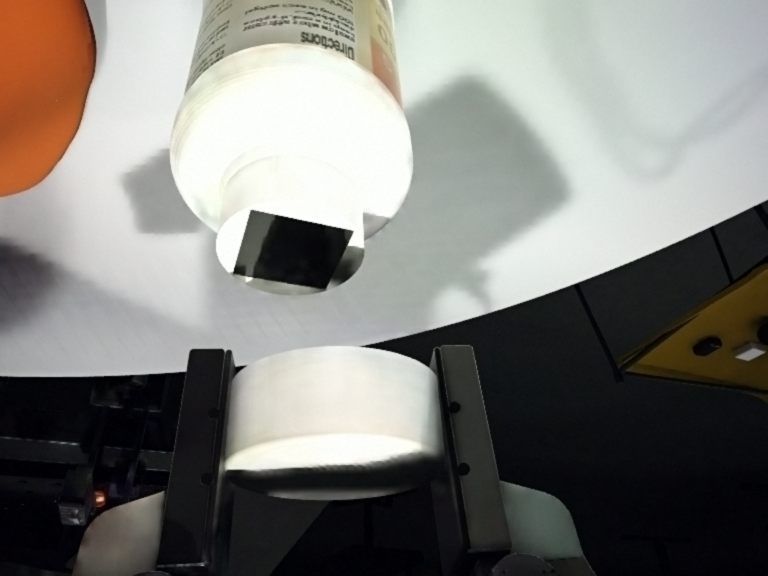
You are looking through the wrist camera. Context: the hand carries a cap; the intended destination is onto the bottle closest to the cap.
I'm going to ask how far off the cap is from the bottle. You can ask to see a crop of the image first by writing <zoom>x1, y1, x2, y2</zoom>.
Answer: <zoom>40, 60, 510, 530</zoom>
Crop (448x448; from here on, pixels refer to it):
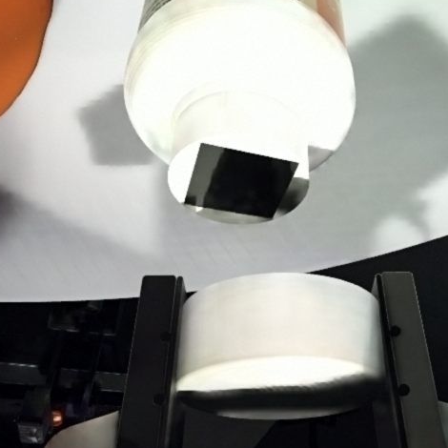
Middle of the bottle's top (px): (239, 183)
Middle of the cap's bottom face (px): (282, 317)
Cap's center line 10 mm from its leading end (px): (282, 366)
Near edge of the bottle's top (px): (237, 133)
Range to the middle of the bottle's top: 12.6 cm
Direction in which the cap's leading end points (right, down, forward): [-0.04, -0.84, 0.53]
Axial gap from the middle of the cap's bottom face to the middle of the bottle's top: 30 mm
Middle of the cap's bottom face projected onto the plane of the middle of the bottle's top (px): (280, 200)
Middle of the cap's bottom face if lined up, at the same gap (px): (235, 303)
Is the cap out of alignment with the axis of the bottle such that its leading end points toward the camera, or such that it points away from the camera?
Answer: Toward
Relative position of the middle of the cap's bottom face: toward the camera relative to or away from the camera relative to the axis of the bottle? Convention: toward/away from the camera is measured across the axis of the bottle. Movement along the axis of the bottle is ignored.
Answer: Away
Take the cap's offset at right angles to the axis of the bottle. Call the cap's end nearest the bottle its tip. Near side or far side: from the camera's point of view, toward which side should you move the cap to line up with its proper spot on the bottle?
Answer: Near side
